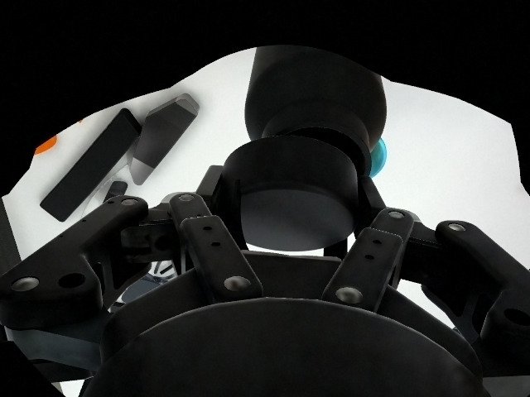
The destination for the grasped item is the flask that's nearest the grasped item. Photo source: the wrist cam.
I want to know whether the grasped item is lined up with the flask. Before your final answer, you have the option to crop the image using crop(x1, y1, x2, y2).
crop(130, 0, 440, 310)
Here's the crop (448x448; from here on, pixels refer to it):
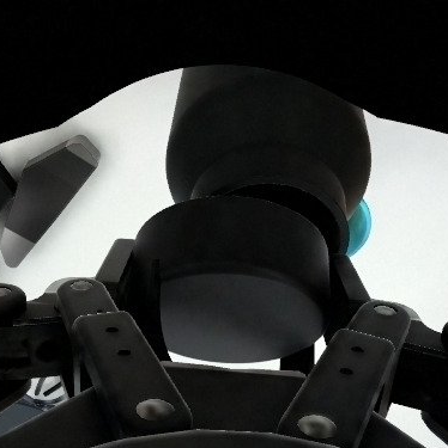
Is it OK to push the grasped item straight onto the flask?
No. Swing the grasped item's tail end 13 deg nearer to the camera, pivoting on its leading end. Move the grasped item 11 mm to the right and 1 mm further from the camera. Then slide it straight on.
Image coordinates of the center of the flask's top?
(266, 243)
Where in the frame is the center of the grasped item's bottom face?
(229, 256)
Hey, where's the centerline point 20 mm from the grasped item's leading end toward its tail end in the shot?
(226, 312)
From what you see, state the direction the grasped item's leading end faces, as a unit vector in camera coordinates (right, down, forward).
[0.07, -0.85, 0.52]
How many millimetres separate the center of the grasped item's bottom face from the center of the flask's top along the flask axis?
8 mm
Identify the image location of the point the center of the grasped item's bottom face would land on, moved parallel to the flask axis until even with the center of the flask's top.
(230, 239)
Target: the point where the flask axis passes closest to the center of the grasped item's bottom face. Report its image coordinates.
(266, 260)
